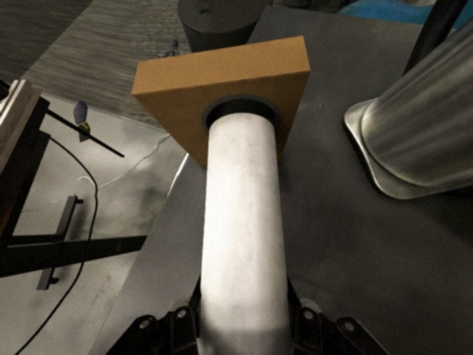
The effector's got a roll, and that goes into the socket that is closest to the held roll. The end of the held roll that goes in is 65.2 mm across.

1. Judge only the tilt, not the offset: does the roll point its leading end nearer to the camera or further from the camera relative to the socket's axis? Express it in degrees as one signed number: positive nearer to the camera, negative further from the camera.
0

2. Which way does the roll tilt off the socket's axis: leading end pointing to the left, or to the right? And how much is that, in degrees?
Right, 1°

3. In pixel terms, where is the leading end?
(241, 134)

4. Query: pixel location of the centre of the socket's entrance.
(240, 125)

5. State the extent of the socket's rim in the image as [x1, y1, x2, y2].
[206, 98, 275, 143]

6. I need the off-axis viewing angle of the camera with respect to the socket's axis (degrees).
54°

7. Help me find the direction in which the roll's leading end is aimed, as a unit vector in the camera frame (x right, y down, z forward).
[0.00, -0.95, 0.30]

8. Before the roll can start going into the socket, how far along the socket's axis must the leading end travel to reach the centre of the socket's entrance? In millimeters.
8.5 mm

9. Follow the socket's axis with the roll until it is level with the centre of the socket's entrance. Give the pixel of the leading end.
(241, 127)
